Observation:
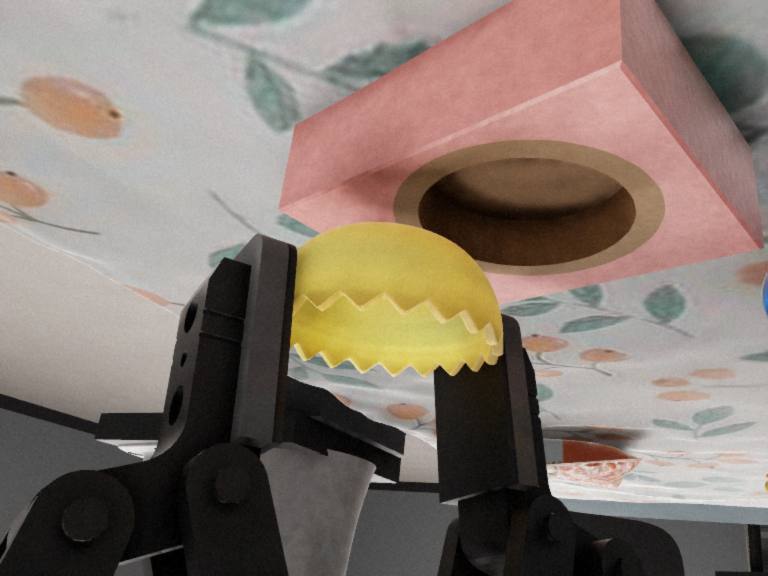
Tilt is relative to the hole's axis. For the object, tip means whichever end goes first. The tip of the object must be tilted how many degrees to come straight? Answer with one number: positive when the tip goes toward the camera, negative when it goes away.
-3°

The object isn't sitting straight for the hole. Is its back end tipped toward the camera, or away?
Away

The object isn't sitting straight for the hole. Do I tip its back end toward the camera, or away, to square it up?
Toward

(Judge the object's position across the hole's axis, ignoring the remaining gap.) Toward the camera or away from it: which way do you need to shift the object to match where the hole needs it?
Away

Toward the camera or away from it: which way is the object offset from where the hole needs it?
Toward

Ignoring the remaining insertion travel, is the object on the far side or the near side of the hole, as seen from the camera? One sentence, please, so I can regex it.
It is on the near side.

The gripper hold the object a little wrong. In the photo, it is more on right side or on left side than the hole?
Left side

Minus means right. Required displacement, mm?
-27.5 mm
